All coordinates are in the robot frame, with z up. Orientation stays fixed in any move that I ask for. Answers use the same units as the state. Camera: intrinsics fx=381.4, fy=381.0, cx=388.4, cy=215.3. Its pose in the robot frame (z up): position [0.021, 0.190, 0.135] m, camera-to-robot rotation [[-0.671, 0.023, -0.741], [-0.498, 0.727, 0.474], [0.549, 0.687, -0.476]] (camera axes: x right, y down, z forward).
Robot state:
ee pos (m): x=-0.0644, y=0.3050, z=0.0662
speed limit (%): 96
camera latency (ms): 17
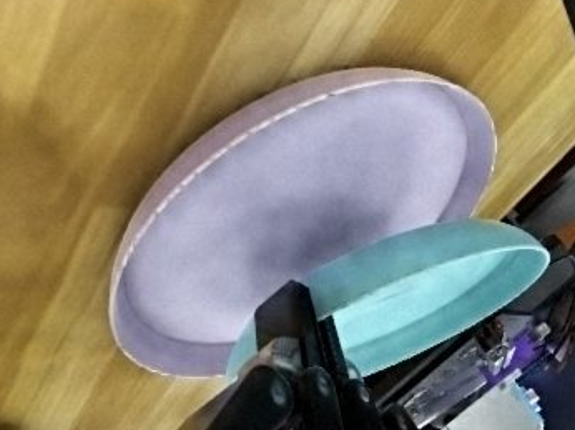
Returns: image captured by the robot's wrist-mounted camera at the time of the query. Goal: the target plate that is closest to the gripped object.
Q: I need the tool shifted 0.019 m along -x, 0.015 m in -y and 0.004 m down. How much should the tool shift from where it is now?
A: x=-0.0190, y=-0.0150, z=-0.0040
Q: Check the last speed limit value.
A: 96%
